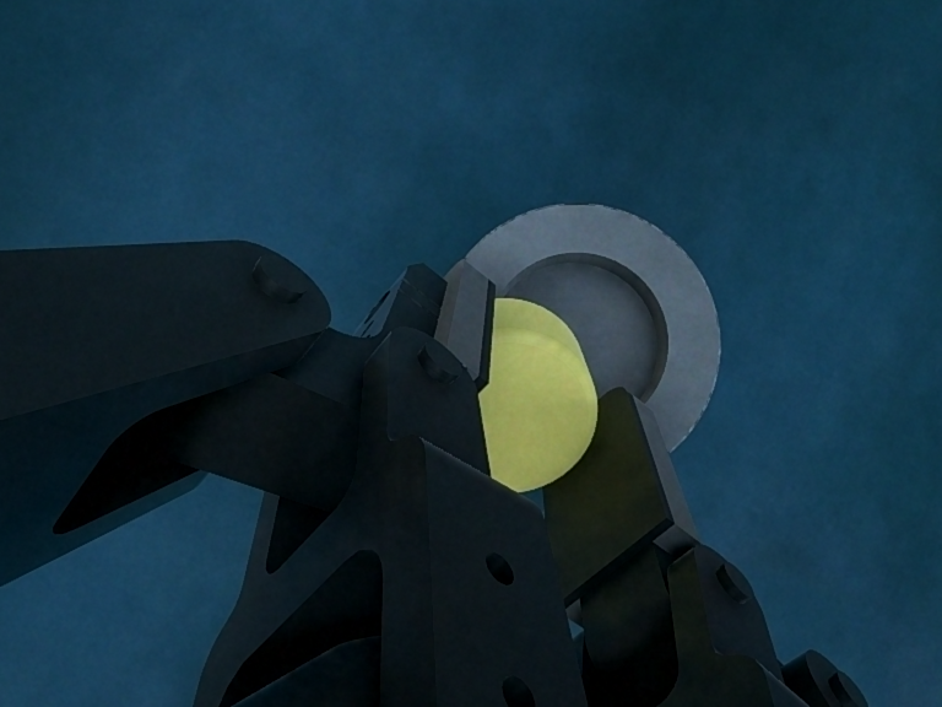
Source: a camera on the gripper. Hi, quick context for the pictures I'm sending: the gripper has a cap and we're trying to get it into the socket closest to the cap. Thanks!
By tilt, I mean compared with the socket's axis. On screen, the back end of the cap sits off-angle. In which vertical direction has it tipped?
Down
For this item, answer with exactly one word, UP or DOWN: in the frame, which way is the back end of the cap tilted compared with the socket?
DOWN
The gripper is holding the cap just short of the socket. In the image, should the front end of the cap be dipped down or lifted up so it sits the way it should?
down
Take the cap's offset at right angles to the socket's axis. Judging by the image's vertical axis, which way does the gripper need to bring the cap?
Up
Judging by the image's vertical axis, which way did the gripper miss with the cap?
Down
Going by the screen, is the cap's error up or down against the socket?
The error is down on the screen.
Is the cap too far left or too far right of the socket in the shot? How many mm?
Left, 15.1 mm
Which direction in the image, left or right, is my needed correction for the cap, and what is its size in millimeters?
Right, 15.1 mm
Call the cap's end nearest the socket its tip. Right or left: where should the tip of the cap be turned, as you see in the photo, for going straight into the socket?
right
